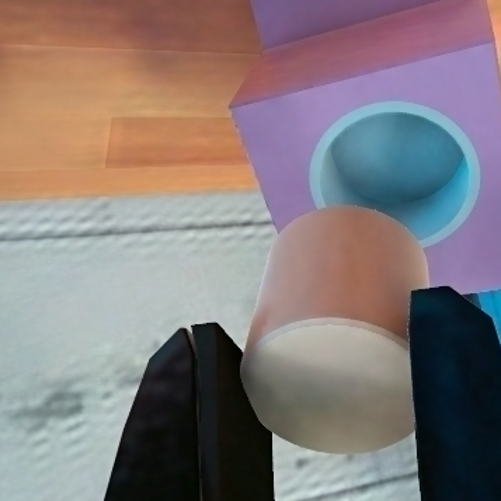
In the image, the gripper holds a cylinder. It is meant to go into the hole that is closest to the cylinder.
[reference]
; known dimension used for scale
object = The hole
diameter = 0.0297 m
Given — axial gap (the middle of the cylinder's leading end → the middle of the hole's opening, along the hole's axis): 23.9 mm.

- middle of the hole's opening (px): (392, 182)
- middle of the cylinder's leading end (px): (346, 274)
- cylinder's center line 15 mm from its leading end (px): (341, 330)
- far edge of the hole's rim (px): (382, 243)
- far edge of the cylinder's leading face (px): (338, 333)
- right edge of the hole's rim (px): (467, 192)
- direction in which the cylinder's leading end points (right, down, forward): [0.11, -0.61, 0.79]
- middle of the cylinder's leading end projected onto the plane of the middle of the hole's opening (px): (358, 205)
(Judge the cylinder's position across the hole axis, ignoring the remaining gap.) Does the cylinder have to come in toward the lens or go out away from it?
in
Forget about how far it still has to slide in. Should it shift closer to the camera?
Yes
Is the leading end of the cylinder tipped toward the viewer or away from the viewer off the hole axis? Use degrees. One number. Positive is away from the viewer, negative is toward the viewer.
0
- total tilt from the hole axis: 3°
